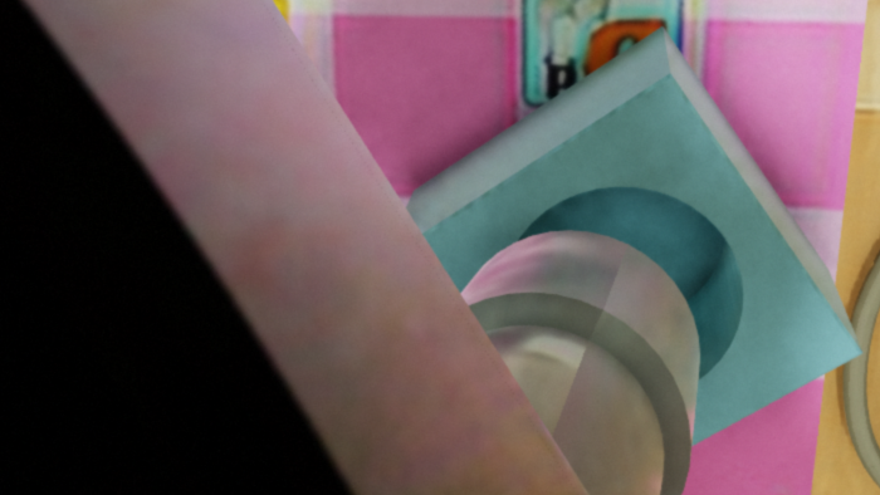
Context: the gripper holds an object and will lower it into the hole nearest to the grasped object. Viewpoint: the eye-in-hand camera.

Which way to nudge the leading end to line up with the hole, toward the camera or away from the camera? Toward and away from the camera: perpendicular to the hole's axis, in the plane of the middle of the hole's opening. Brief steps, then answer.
Leading end at (573, 351), hole at (621, 299)
Gap along the axis ≈ 24.7 mm
Pushed straight in, it lands at (578, 290)
Its miss has a component of 6.7 px toward the camera
Scale that way ≈ 4.59 px/mm
Offset = 6.7 / 4.59 = 1.5 mm
=> away

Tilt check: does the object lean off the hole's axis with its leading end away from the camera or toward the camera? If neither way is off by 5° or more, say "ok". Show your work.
Leading end at (573, 351)
30 mm back along its center line: (545, 419)
If it were straight, that would be at (566, 447)
The difference has a component of 25.0 px toward the camera
At about 5.69 px/mm, that's 25.0 / 5.69 = 4.4 mm
Its rear end leans asin(4.4 / 30) = 8° that way, so its leading end points away from the camera
=> away

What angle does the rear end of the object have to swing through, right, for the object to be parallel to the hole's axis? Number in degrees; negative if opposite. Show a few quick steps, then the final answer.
Leading end at (573, 351)
30 mm back along its center line: (545, 419)
If it were straight, that would be at (566, 447)
The difference has a component of 21.6 px left
At about 6.6 px/mm, that's 21.6 / 6.6 = 3.3 mm
Its rear end leans asin(3.3 / 30) = 6° that way, so its leading end points right
=> 6

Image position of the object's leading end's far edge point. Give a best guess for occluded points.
(568, 467)

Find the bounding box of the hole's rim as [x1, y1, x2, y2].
[502, 187, 742, 403]

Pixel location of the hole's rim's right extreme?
(743, 304)

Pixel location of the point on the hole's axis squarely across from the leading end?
(622, 361)

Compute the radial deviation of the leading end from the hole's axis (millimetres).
8.7 mm
